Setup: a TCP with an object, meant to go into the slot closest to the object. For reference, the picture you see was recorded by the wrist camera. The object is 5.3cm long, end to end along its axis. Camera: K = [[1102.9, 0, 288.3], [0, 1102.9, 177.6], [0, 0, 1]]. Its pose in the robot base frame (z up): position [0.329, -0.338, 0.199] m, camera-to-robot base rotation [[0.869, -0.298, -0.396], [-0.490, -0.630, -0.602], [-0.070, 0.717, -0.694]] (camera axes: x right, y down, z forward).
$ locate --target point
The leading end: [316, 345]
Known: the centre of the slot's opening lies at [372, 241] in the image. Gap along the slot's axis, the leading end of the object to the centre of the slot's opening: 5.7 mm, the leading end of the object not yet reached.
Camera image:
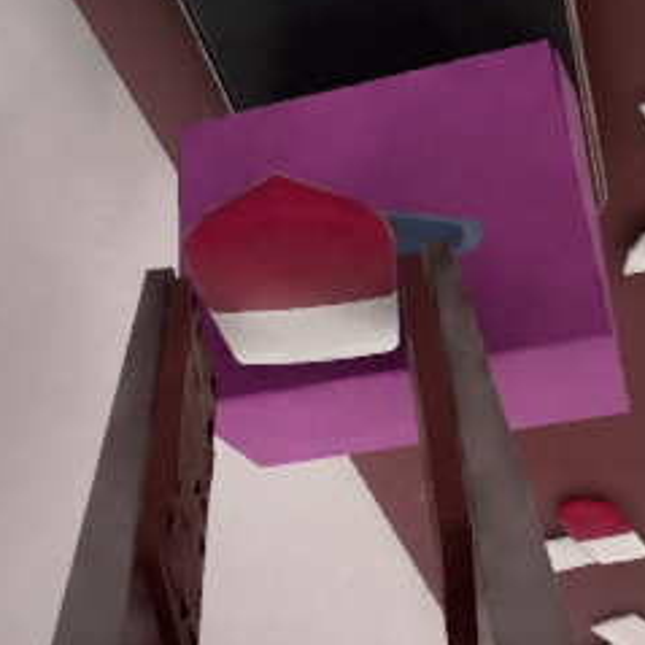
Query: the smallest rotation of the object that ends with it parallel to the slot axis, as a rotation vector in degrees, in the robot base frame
[-4, -3, 12]
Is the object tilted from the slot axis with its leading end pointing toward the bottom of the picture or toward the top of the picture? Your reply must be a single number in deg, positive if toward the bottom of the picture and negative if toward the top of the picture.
-3
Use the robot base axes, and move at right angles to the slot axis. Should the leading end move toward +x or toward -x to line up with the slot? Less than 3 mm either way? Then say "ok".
+x
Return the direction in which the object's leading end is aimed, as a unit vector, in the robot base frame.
[-0.39, -0.87, -0.31]
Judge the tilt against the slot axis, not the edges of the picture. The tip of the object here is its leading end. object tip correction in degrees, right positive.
12
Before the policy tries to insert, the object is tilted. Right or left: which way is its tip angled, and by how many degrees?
Left, 12 degrees
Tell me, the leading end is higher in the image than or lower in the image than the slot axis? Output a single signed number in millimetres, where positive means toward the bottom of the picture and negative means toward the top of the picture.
+18.4
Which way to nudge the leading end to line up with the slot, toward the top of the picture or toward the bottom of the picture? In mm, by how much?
18.4 mm up
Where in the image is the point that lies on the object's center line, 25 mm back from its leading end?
[300, 286]
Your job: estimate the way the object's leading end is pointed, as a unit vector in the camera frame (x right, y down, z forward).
[0.11, 0.44, 0.89]
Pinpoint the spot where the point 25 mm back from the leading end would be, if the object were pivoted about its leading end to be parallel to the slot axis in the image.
[259, 281]
